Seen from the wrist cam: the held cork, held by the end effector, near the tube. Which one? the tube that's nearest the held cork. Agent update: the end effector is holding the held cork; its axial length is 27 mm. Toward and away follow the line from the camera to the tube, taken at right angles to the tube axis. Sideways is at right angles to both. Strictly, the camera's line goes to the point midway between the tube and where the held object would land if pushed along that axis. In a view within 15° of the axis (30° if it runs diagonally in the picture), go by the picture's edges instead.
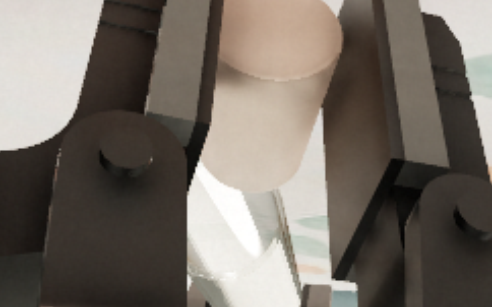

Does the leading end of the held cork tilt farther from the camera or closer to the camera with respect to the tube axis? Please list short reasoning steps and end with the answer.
Leading end at (250, 150)
20 mm back along its center line: (267, 61)
If it were straight, that would be at (238, 107)
The difference has a component of 37.2 px farther from the camera
At about 6.84 px/mm, that's 37.2 / 6.84 = 5.4 mm
Its back end leans asin(5.4 / 20) = 16° that way, so its leading end points closer to the camera
=> Closer

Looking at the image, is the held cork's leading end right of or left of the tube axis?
Right

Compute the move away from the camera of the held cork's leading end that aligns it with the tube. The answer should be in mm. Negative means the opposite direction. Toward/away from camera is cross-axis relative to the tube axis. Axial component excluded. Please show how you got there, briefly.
Leading end at (250, 150), tube at (222, 215)
Gap along the axis ≈ 9.6 mm
Pushed straight in, it lands at (255, 168)
Its miss has a component of 32.0 px farther from the camera
Scale that way ≈ 6.15 px/mm
Offset = 32.0 / 6.15 = 5.2 mm
=> -5.2

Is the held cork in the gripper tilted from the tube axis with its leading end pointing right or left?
Left
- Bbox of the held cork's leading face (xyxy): [197, 110, 302, 195]
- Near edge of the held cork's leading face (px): (271, 192)
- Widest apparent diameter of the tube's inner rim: 112 px
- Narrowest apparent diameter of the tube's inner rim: 106 px
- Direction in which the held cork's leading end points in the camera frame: [-0.16, 0.74, 0.65]
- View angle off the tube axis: 15 degrees
